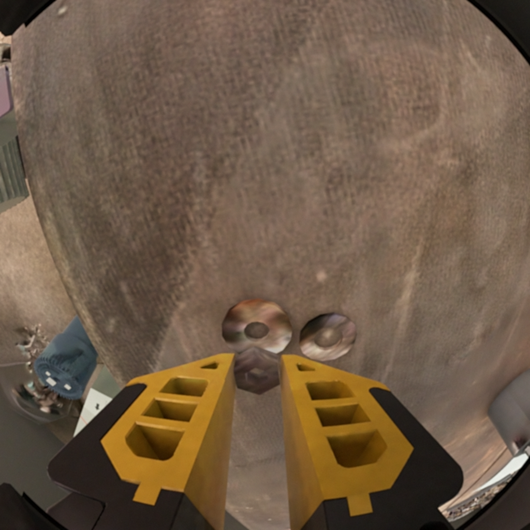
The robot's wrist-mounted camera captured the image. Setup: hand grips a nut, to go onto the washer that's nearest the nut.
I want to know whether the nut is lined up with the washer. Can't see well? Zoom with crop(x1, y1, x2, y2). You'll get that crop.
crop(190, 280, 320, 410)
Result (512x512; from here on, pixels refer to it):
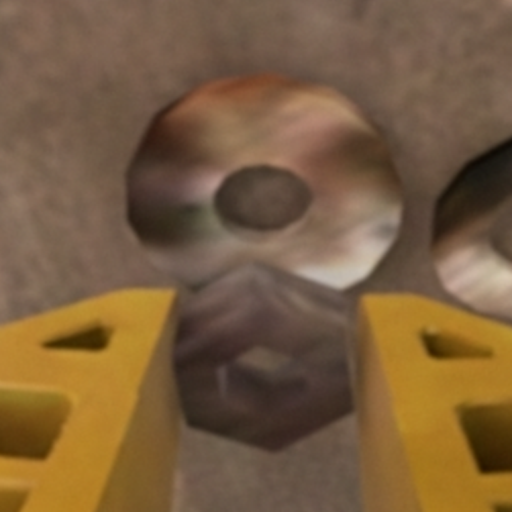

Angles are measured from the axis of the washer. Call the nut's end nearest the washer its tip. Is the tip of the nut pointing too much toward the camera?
No

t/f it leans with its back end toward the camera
true

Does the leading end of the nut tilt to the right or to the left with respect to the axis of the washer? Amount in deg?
right, 1°

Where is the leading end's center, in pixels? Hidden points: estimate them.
(264,335)

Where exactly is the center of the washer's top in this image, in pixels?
(263,205)

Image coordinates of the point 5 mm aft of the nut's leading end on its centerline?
(264,370)

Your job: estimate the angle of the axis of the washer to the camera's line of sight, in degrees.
37°

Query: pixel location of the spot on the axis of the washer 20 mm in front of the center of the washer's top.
(263,335)

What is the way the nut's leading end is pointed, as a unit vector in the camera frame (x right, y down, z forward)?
[-0.01, -0.31, 0.95]

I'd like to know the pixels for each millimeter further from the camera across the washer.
7.5

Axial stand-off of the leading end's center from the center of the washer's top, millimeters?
19.6 mm

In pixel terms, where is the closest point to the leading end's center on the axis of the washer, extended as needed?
(263,332)

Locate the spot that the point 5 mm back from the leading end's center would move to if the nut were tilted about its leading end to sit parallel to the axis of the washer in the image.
(265,374)

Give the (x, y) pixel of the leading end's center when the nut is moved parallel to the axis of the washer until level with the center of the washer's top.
(264,208)
